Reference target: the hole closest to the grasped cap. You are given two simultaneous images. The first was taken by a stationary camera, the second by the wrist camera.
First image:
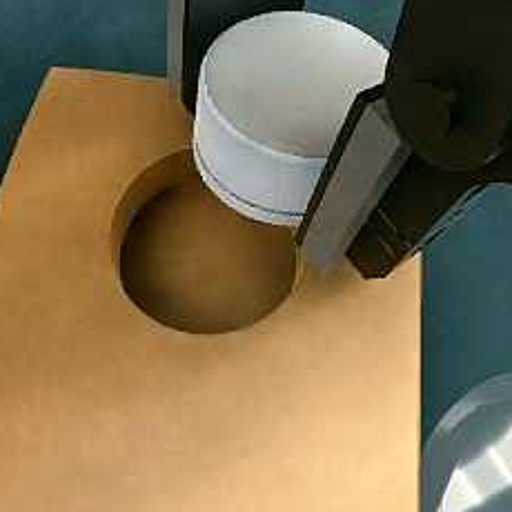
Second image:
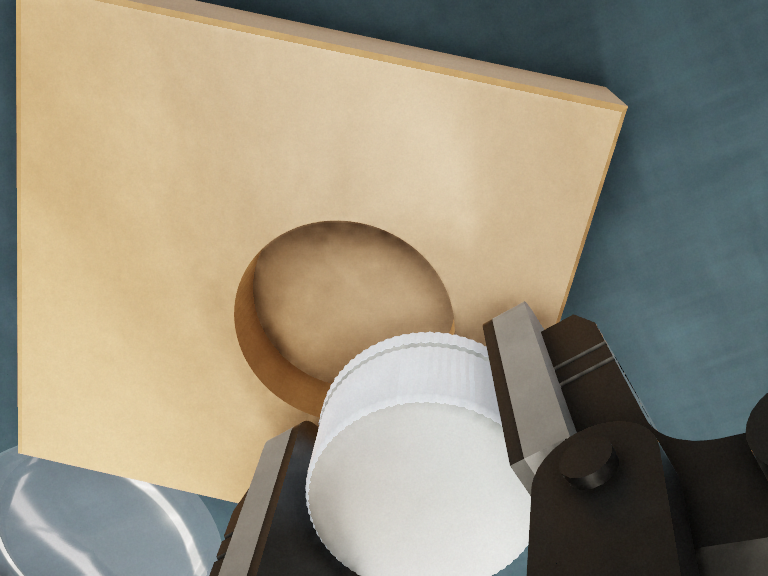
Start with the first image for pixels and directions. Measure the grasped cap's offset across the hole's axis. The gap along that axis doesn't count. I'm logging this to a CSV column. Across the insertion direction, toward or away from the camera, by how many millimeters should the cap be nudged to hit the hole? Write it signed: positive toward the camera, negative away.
16.2
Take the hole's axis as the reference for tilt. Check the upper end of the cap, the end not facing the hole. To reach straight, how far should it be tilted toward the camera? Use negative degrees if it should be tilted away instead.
4°
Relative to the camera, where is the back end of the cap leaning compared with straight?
Away from the camera
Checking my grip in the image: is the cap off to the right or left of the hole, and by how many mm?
Right, 9.9 mm
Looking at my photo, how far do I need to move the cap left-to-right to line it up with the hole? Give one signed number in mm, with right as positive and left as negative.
-9.9 mm
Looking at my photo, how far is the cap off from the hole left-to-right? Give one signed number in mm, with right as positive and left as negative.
+9.9 mm
